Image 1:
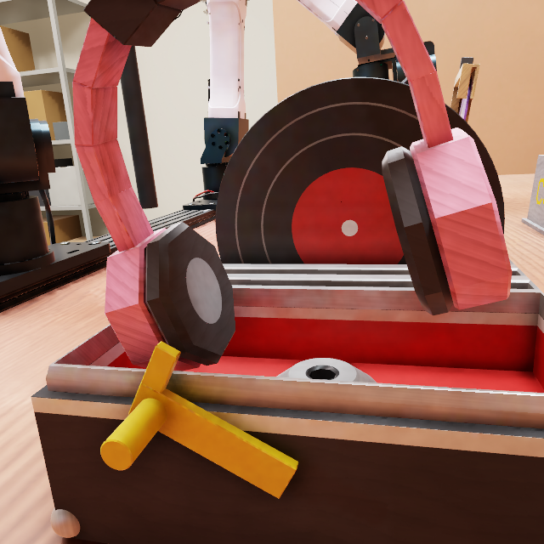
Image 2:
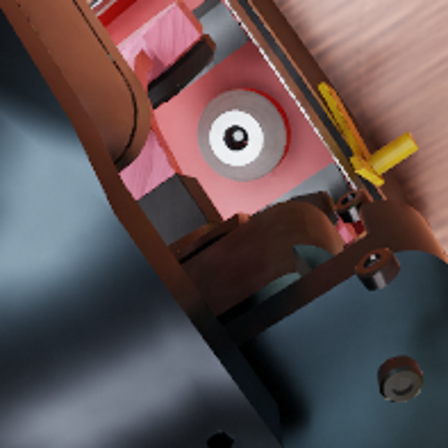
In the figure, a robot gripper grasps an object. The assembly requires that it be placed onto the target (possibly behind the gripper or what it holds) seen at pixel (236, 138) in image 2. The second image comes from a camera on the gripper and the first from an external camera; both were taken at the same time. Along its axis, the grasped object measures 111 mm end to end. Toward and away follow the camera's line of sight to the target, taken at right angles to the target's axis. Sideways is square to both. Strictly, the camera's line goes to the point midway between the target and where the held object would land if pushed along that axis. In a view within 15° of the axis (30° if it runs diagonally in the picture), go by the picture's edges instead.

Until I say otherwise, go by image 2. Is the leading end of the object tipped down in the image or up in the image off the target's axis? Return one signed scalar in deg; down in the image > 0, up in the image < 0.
-15

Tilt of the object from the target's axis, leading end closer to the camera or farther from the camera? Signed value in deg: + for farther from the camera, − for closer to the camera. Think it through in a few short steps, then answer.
Leading end at [224, 143]
50 mm back along its center line: [221, 190]
If it were straight, that would be at [178, 166]
The difference has a component of 25.4 px closer to the camera
At about 2.95 px/mm, that's 25.4 / 2.95 = 8.6 mm
Its back end leans asin(8.6 / 50) = 10° that way, so its leading end points farther from the camera
So: 10
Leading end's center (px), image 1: [320, 326]
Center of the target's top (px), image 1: [322, 372]
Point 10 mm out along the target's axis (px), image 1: [321, 344]
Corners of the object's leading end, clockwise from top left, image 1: [187, 343], [494, 269], [512, 301], [163, 377]
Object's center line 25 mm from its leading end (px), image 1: [293, 255]
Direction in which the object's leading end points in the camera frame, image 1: [0.36, 0.88, 0.31]
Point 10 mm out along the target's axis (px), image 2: [228, 141]
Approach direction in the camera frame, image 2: [0.37, -0.17, 0.91]
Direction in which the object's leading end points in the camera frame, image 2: [0.10, -0.32, 0.94]
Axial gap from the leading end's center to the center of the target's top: 16.5 mm
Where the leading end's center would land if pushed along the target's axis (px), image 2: [237, 137]
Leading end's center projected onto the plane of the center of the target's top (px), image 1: [321, 373]

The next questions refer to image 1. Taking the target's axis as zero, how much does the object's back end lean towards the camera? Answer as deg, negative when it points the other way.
5

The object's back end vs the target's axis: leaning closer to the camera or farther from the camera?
Closer
